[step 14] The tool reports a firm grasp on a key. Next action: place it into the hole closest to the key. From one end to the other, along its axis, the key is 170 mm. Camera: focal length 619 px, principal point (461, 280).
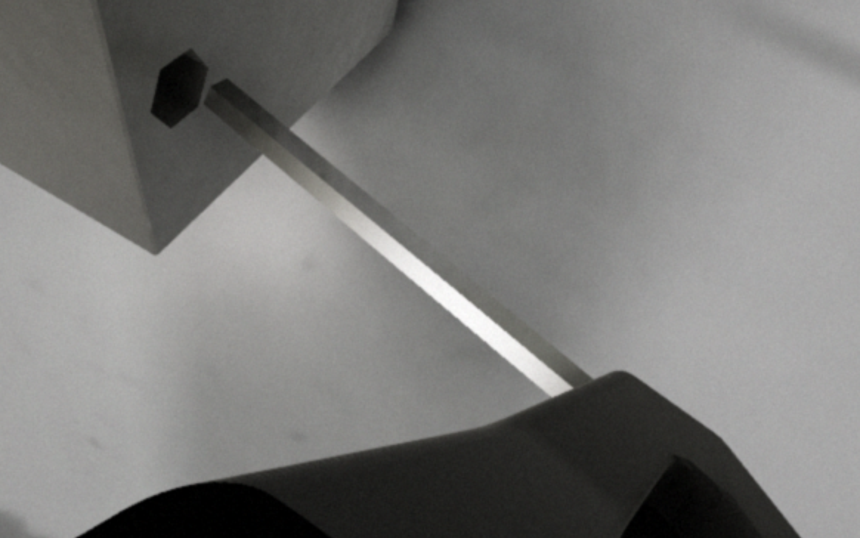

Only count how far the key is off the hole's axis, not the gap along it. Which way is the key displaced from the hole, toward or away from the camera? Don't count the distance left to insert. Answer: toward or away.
away
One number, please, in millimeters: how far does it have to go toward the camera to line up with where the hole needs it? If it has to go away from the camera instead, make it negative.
+2 mm
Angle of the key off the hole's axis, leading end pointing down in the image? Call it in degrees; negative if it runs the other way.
-8
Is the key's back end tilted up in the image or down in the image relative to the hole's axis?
down
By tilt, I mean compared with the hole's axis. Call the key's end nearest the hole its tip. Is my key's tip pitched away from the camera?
Yes.
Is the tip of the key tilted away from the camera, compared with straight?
Yes
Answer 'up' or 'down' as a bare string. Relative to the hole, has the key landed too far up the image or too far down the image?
up
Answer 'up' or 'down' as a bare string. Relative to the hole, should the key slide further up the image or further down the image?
down
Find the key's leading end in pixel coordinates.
(220, 95)
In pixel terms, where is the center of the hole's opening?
(180, 89)
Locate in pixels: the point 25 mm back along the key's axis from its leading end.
(362, 214)
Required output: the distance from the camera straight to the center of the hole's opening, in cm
8.8 cm
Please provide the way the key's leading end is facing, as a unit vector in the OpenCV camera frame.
[-0.76, -0.63, 0.18]
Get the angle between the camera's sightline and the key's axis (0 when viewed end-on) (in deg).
53°
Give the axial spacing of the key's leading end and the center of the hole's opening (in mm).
4 mm
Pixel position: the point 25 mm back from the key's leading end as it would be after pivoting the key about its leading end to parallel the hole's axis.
(388, 194)
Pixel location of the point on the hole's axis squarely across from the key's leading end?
(205, 103)
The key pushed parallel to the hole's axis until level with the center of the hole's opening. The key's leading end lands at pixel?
(196, 81)
